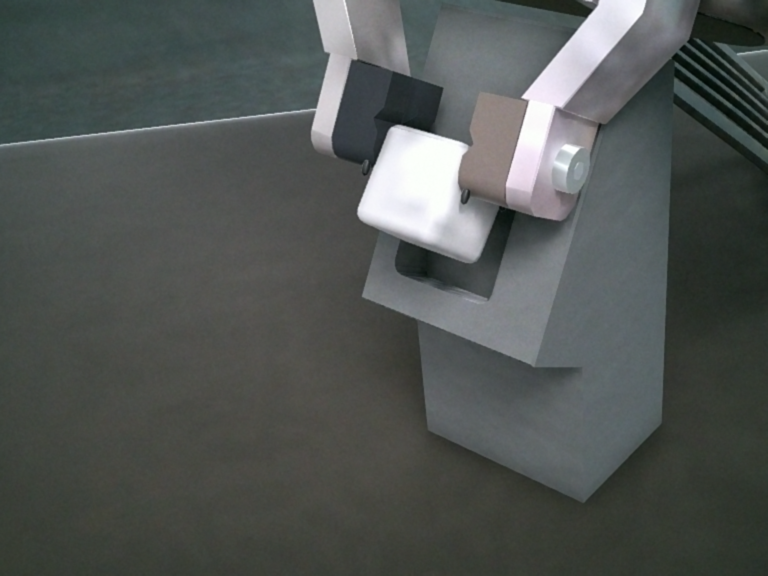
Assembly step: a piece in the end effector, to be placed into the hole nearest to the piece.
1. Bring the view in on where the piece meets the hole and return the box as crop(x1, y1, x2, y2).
crop(300, 60, 650, 410)
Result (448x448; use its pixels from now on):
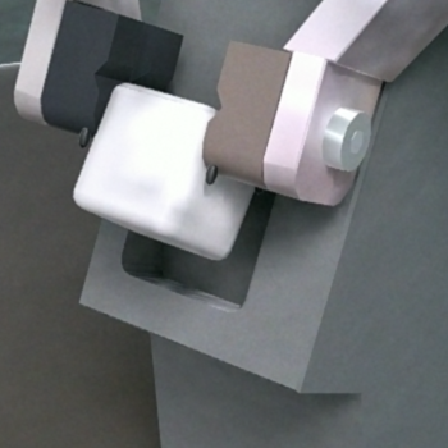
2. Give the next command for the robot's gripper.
Tilt the piece's back end 9.6 degrees toward the bottom of the picture, pivoting on its leading end. Shift the piece 4.1 mm toward the bottom of the picture and 2.5 mm further from the camera. Then guide it straight in.
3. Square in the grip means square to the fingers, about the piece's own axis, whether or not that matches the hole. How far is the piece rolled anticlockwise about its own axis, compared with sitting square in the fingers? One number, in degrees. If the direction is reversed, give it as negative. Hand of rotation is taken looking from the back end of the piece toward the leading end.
-1.4
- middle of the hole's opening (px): (198, 216)
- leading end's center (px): (205, 189)
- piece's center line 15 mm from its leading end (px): (150, 161)
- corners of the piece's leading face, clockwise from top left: (180, 117), (277, 145), (231, 266), (135, 231)
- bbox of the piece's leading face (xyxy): [135, 117, 277, 266]
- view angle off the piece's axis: 34.6 degrees
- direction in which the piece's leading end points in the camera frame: [0.55, 0.21, 0.81]
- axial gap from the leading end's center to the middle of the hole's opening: 3.2 mm
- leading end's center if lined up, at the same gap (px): (186, 215)
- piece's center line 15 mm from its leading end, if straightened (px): (144, 178)
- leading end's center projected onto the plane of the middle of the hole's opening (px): (217, 192)
